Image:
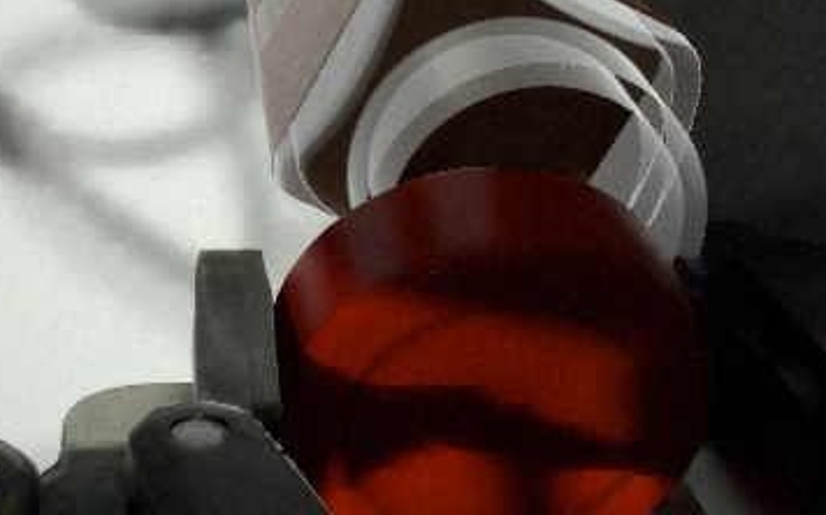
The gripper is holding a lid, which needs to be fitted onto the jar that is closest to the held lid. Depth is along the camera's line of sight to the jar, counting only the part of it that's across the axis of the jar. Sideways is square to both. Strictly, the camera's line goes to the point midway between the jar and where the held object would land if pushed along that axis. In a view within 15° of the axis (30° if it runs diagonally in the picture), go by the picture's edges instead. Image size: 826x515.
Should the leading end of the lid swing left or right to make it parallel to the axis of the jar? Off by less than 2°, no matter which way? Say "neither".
left

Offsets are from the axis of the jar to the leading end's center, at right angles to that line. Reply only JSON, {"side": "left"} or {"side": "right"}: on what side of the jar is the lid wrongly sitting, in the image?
{"side": "left"}

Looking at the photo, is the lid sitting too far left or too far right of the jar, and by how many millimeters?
Too far left, 10.8 mm

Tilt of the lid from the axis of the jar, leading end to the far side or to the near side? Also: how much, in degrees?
near side, 9°

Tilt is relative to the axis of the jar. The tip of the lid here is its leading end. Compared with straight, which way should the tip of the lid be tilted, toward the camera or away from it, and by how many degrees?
Away from the camera, 9°

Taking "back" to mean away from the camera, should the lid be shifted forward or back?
forward

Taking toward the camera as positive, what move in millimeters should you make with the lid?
5.2 mm
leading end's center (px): (472, 335)
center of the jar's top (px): (535, 226)
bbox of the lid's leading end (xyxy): [267, 165, 679, 484]
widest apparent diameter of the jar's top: 350 px
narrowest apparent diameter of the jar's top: 305 px
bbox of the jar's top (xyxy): [363, 64, 707, 376]
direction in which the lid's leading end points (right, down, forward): [-0.03, -0.50, 0.86]
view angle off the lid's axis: 42°
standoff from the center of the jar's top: 7.8 mm
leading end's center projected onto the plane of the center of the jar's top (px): (460, 299)
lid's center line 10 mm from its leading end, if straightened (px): (491, 387)
